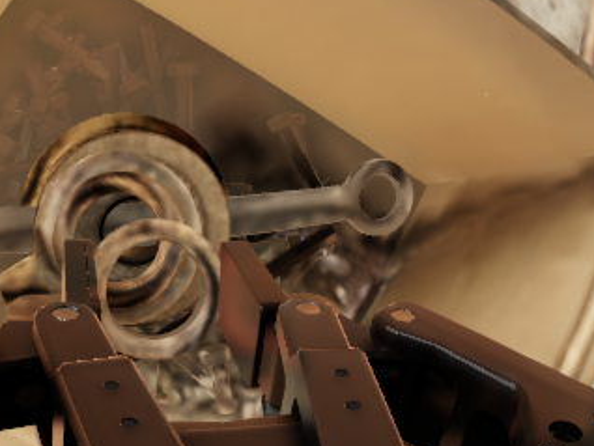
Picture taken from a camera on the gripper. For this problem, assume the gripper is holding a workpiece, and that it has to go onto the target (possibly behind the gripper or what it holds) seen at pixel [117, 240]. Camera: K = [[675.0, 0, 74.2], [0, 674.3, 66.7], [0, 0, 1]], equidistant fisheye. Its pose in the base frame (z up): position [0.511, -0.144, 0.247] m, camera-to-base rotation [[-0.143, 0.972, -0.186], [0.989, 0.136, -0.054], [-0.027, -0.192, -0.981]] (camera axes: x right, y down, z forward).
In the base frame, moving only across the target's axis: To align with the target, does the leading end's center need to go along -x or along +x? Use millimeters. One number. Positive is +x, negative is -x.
-10.8
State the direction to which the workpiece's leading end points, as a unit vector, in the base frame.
[0.02, -0.07, -1.00]
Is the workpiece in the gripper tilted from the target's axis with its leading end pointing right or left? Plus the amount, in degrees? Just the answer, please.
left, 4°
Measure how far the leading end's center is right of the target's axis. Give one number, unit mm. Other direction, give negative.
8.9
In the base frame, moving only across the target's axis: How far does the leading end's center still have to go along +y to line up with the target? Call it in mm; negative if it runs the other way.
-10.6
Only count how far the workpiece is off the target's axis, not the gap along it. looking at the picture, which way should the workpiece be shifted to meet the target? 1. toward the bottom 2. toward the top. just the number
2
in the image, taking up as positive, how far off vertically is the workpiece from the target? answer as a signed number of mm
-12.2 mm
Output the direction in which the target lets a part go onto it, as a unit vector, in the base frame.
[0.00, 0.00, -1.00]
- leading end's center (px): (152, 287)
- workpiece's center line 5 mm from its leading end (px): (156, 290)
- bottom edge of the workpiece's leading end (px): (152, 355)
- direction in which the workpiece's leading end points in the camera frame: [-0.04, 0.20, 0.98]
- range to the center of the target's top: 17.7 cm
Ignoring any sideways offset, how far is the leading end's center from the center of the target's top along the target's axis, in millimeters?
Unclear when looking along the axis: probably 0 to 18 mm. A look from the side would help.
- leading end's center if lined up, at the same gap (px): (118, 241)
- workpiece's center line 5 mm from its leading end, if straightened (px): (154, 290)
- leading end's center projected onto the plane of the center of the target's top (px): (151, 286)
